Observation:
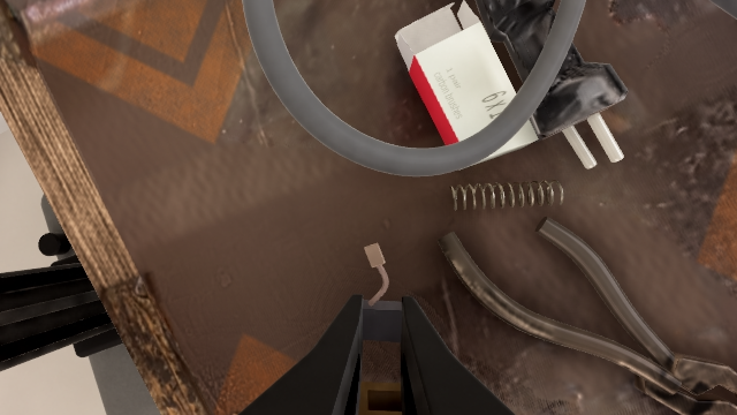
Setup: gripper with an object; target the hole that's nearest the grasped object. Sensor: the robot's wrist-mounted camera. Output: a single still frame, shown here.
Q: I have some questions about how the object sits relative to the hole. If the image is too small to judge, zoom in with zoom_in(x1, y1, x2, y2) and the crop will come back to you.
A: zoom_in(240, 145, 510, 415)
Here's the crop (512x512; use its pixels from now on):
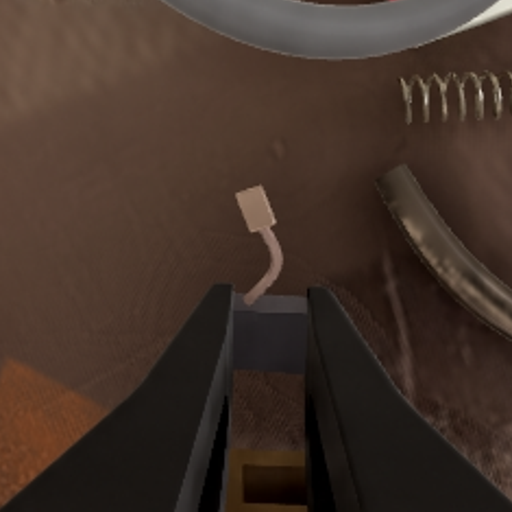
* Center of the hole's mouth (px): (288, 484)
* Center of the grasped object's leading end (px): (269, 363)
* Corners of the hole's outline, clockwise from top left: (242, 464), (335, 468), (338, 506), (239, 502)
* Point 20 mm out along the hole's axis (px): (290, 380)
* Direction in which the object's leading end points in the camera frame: [0.02, 0.96, 0.29]
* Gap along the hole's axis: 22 mm
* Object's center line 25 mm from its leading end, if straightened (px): (270, 213)
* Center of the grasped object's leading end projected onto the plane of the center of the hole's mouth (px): (268, 475)
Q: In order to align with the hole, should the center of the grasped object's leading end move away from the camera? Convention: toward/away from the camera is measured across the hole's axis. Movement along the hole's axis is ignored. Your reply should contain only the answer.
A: No
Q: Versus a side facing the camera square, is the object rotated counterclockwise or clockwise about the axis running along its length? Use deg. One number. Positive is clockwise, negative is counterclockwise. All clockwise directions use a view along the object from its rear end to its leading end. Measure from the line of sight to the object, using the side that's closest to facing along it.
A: 6.4
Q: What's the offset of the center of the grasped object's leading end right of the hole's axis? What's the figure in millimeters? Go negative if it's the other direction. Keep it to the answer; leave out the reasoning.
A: -3
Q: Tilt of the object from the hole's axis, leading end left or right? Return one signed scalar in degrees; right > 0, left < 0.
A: 1.0
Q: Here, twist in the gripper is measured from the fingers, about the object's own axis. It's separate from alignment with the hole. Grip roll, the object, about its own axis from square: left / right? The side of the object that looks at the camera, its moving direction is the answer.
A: Left
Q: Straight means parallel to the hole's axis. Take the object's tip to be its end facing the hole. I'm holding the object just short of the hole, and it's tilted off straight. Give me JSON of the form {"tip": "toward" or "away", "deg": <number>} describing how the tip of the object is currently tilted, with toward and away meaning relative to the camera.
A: {"tip": "toward", "deg": 3.9}
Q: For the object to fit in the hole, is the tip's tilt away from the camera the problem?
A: No
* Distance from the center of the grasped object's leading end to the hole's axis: 4 mm
